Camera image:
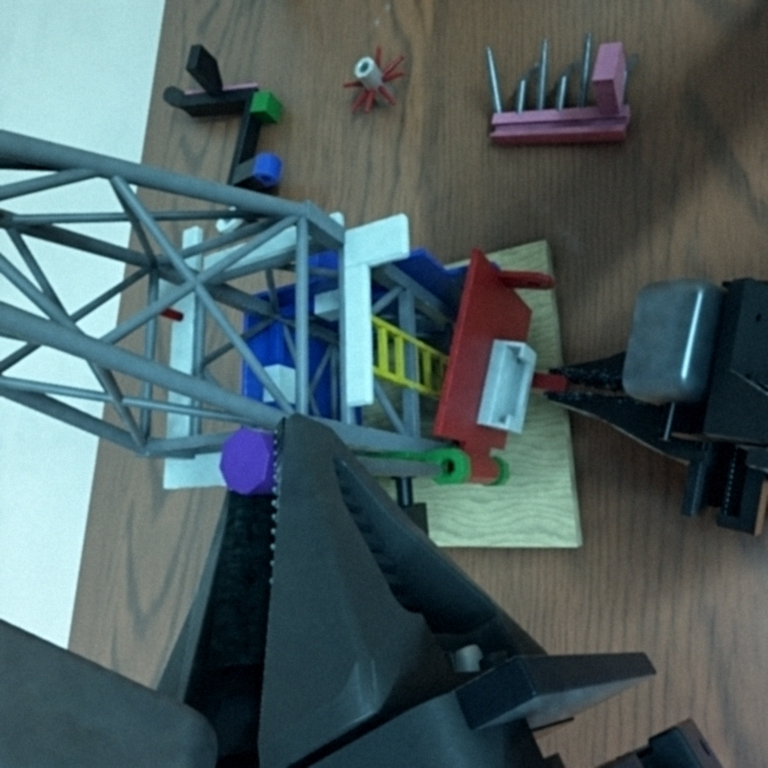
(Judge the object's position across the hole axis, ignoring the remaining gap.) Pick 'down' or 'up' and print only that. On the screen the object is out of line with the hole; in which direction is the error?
down
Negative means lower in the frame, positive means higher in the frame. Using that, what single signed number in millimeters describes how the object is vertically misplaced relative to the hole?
-1.7 mm
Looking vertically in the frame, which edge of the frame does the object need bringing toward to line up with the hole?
The top edge
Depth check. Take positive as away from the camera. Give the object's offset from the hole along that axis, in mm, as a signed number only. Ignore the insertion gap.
-2.1
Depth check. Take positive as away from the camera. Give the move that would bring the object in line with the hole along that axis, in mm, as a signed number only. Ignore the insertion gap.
+2.1
